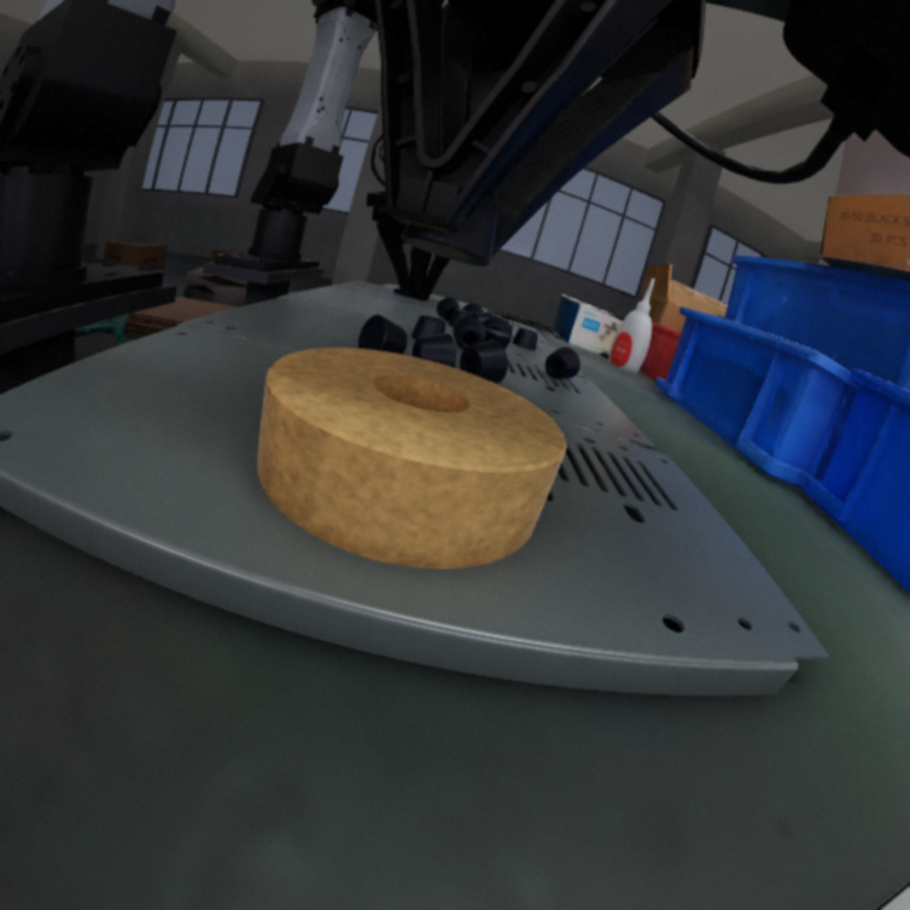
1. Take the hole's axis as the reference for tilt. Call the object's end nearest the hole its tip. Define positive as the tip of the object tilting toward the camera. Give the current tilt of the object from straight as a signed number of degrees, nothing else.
7
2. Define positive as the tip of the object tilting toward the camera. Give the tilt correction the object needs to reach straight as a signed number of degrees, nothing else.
-7
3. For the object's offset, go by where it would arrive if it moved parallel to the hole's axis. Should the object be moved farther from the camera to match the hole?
No
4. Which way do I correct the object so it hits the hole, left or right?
right
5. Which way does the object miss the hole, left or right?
left
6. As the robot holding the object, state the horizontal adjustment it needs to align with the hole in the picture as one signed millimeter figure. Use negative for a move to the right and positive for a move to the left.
-2.8 mm
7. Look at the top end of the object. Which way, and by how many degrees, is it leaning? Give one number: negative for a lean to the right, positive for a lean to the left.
-3°
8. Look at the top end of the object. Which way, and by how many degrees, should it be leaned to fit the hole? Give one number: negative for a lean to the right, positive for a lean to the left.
+3°
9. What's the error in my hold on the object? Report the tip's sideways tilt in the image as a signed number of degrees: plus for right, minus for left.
-3°
